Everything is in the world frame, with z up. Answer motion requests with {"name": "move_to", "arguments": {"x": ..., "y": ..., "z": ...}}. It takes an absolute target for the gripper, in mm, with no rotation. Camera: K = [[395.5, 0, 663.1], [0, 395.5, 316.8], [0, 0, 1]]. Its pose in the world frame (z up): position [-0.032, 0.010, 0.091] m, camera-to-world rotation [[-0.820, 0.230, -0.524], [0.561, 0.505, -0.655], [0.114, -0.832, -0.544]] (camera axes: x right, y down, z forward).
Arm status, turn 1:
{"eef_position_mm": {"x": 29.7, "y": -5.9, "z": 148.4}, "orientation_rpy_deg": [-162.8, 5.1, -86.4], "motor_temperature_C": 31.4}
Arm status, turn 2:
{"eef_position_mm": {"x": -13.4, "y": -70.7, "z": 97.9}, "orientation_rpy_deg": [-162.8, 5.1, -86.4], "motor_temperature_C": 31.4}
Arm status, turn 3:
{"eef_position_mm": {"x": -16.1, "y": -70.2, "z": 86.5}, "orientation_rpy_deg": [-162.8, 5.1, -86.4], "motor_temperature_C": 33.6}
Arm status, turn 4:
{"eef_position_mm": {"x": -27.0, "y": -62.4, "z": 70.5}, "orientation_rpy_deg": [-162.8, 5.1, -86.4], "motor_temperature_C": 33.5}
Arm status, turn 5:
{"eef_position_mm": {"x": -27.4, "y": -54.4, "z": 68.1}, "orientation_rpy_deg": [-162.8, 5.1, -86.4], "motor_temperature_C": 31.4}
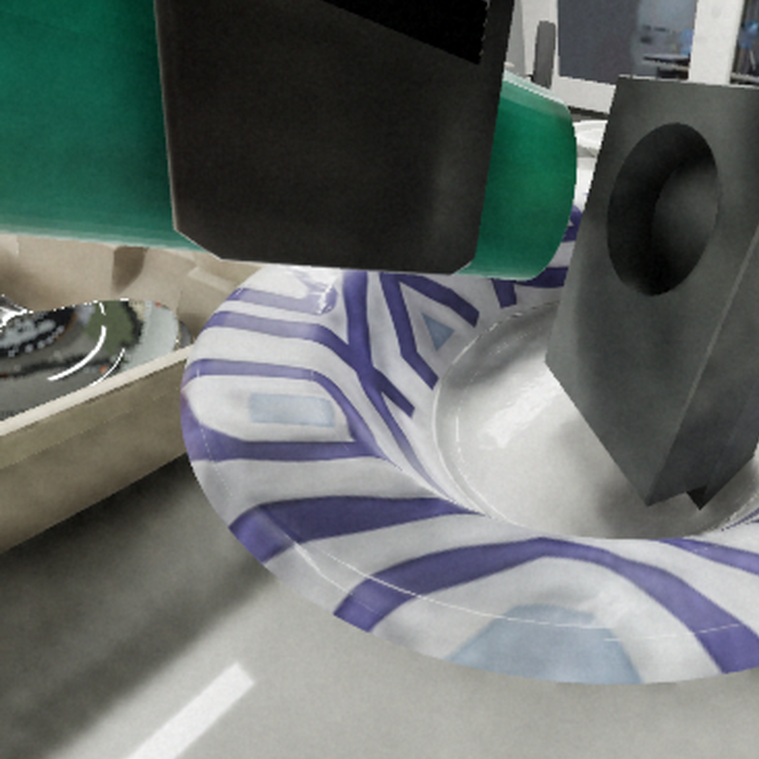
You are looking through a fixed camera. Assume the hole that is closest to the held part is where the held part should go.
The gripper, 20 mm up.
{"name": "move_to", "arguments": {"x": -27.4, "y": -54.4, "z": 88.1}}
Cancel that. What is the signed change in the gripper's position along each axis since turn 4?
{"x": -0.4, "y": 8.0, "z": -2.4}
